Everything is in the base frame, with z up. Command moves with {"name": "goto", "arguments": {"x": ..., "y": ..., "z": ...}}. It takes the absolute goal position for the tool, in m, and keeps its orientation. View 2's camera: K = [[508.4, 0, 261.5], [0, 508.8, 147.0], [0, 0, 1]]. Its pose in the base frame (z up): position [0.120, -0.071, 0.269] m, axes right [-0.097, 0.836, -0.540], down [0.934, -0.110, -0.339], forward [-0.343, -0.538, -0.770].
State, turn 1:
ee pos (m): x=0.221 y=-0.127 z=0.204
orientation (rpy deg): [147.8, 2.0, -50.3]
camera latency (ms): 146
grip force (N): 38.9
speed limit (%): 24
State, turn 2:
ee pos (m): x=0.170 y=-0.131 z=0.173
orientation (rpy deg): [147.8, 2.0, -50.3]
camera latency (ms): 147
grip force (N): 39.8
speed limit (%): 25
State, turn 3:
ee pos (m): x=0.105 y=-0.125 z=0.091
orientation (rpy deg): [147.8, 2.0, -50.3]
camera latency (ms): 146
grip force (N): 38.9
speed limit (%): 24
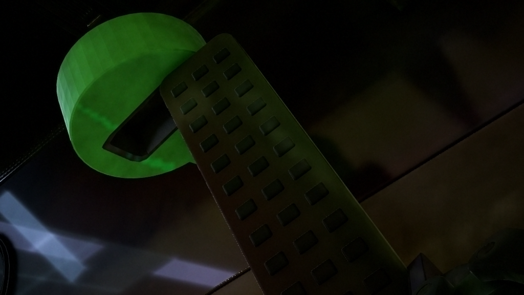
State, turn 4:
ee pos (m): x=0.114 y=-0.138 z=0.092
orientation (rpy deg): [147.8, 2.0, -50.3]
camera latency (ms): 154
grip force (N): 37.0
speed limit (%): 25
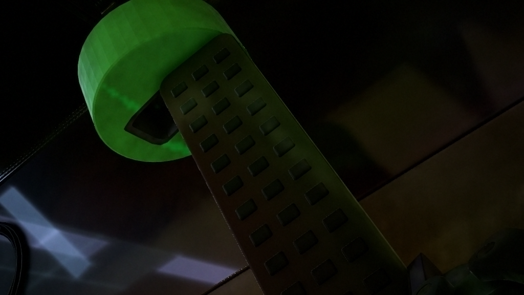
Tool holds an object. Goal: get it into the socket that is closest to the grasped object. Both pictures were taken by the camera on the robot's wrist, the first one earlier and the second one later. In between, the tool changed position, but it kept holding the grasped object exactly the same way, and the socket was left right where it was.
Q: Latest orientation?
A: [147.8, 2.0, -50.3]

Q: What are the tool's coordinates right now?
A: x=0.114 y=-0.138 z=0.092

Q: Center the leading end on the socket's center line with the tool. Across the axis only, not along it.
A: {"name": "goto", "arguments": {"x": 0.128, "y": -0.156, "z": 0.083}}
